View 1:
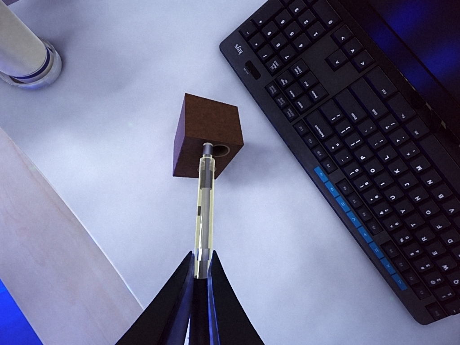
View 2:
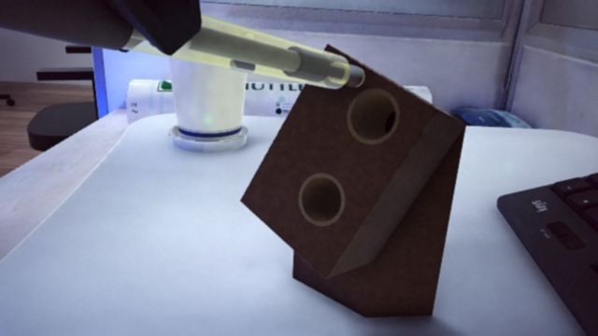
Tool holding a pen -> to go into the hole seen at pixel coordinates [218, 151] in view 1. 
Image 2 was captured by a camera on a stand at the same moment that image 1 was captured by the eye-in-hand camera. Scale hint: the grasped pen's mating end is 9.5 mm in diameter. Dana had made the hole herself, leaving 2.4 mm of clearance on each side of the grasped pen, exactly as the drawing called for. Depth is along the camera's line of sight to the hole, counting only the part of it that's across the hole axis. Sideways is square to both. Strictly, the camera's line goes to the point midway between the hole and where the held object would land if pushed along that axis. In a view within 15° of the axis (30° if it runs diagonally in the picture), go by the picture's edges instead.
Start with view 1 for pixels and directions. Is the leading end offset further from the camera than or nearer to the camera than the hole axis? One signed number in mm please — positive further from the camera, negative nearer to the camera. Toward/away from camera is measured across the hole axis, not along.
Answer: -11
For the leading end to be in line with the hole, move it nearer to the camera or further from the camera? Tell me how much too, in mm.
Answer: further, 11 mm
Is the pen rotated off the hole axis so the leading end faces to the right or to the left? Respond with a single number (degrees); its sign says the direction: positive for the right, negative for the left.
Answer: 6
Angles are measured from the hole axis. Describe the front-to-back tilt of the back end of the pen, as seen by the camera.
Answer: Leaning away from the camera
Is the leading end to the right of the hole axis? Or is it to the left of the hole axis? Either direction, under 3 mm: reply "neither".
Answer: left
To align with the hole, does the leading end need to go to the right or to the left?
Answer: right
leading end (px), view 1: (207, 144)
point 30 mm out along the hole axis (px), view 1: (222, 188)
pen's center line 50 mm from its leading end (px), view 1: (204, 220)
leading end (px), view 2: (356, 77)
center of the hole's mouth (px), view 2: (372, 116)
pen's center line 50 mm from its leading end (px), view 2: (237, 48)
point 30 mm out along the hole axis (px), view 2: (324, 100)
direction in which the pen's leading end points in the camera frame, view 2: [0.62, -0.03, 0.79]
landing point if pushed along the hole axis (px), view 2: (358, 78)
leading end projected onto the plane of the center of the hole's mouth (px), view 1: (207, 143)
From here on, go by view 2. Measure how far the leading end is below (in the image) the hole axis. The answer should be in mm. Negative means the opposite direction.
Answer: -9
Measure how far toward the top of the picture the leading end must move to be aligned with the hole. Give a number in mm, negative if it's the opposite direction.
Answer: -9
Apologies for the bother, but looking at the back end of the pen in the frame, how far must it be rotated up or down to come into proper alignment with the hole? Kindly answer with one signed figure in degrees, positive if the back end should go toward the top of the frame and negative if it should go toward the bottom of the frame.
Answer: +6°
